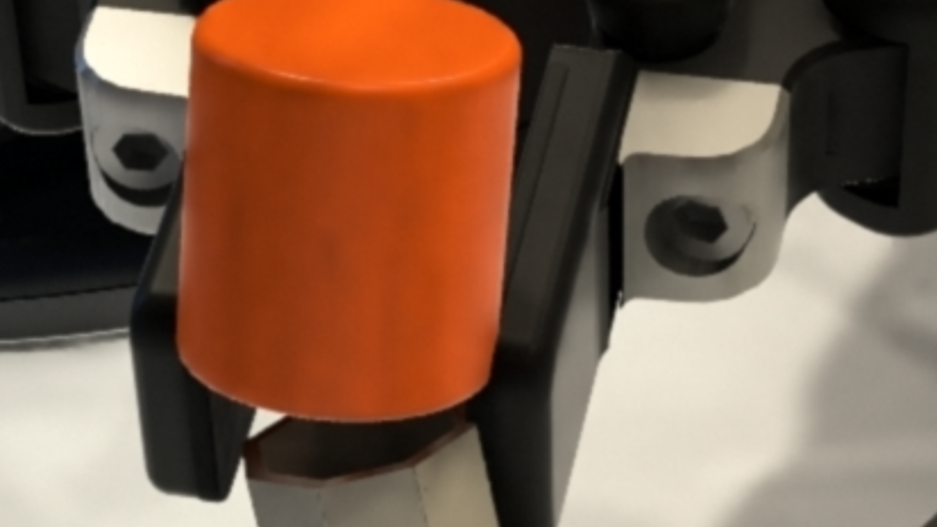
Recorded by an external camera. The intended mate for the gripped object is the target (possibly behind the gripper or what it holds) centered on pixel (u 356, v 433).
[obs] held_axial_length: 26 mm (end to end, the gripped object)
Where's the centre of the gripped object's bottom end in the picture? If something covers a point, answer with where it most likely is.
[335, 360]
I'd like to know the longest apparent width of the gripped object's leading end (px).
319
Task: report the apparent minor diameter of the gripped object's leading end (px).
126
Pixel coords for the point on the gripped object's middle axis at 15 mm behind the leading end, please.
[348, 176]
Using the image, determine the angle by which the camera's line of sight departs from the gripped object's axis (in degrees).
67
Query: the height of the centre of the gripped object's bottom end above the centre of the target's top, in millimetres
6
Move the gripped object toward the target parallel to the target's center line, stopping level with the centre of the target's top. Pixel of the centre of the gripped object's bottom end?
[352, 433]
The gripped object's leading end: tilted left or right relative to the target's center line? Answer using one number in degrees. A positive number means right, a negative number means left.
-16
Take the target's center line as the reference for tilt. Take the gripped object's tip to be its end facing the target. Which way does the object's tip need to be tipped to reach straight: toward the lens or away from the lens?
Toward the lens, by 3°.
